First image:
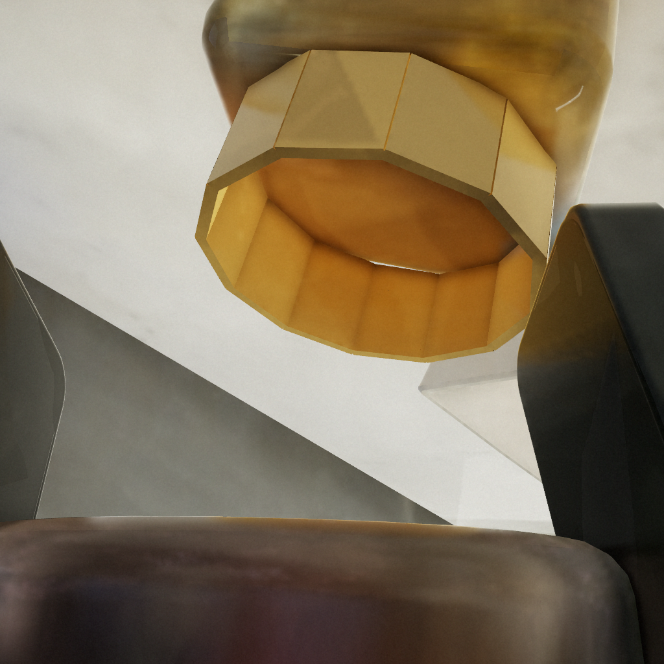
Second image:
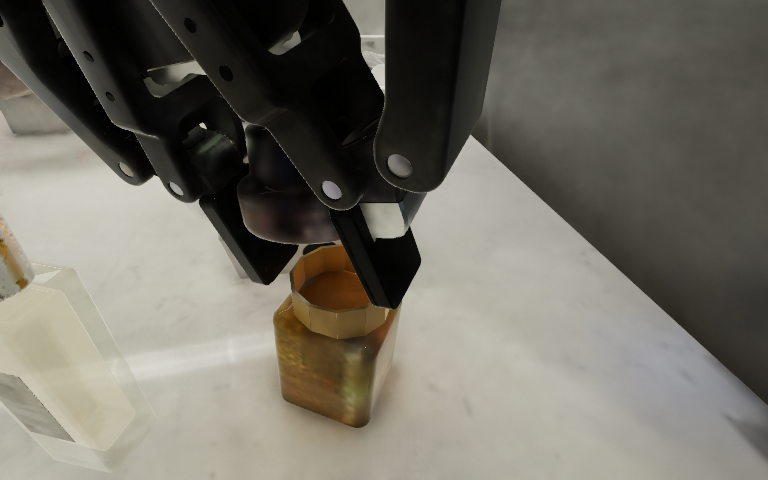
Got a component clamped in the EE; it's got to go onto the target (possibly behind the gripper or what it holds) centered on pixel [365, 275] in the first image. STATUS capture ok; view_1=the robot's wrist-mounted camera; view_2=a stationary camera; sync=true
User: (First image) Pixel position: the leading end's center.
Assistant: [287, 540]
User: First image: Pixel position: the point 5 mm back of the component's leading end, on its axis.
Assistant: [284, 614]
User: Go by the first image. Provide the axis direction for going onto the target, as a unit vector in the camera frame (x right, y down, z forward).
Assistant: [0.24, -0.85, 0.47]
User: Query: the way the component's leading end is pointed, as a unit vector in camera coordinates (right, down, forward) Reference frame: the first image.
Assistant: [0.02, -0.93, 0.36]
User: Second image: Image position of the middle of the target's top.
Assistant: [341, 275]
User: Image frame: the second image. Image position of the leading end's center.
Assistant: [320, 218]
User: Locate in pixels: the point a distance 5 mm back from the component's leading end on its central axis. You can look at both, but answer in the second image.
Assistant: [318, 203]
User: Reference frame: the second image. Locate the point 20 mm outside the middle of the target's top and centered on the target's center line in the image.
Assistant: [340, 231]
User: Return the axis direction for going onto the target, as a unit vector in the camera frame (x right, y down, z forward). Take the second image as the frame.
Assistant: [-0.05, 0.80, 0.60]
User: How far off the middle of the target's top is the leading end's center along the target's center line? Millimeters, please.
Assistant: 31 mm
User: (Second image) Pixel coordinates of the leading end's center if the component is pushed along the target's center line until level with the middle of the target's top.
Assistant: [323, 291]
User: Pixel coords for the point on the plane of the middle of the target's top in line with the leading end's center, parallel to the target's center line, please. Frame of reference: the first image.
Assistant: [374, 213]
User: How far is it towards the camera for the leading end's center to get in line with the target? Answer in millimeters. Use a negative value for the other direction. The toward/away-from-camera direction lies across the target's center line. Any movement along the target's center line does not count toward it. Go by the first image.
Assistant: -11
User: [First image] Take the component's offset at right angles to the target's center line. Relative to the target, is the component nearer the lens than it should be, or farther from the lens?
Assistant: Nearer
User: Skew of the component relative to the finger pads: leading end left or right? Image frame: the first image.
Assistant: Right
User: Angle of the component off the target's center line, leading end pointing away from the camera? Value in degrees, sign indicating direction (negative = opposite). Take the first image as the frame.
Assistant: -7
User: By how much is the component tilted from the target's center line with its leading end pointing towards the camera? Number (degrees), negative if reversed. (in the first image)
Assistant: 7
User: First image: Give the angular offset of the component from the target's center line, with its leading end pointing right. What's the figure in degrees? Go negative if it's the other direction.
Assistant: -13
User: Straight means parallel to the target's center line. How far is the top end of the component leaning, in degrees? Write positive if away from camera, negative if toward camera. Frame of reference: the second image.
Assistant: +14°
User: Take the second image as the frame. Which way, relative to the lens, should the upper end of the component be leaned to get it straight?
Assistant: Toward the lens
